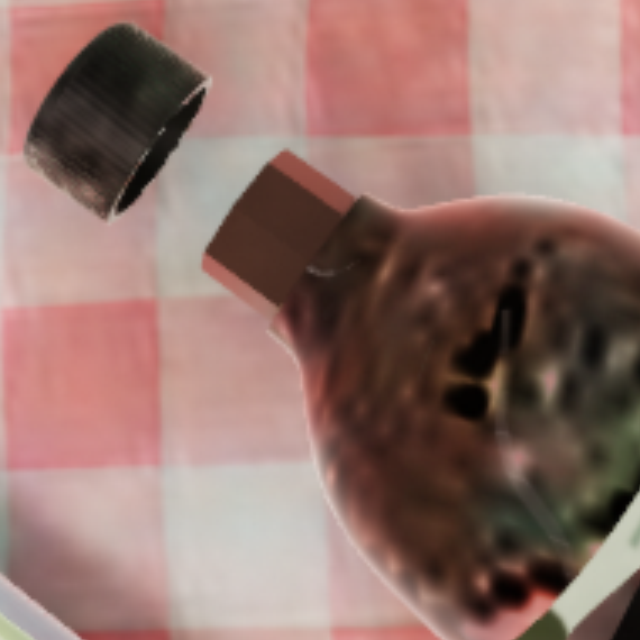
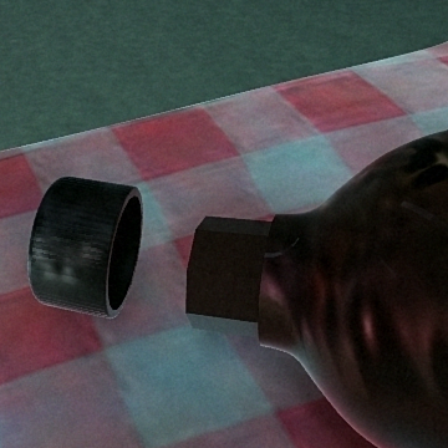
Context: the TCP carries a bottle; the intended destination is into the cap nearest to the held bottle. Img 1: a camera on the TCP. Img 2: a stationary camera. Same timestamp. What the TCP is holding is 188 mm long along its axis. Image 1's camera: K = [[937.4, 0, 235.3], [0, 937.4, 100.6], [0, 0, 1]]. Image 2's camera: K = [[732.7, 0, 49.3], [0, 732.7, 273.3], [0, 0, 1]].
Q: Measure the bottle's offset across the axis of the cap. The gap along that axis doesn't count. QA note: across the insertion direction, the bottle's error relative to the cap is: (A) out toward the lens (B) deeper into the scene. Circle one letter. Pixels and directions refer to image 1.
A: B
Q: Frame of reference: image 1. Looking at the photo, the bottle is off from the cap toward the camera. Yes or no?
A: No
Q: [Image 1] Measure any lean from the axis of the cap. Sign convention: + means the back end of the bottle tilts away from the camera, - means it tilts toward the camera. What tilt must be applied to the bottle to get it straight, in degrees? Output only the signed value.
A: +7
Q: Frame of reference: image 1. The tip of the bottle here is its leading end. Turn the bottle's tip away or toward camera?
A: toward
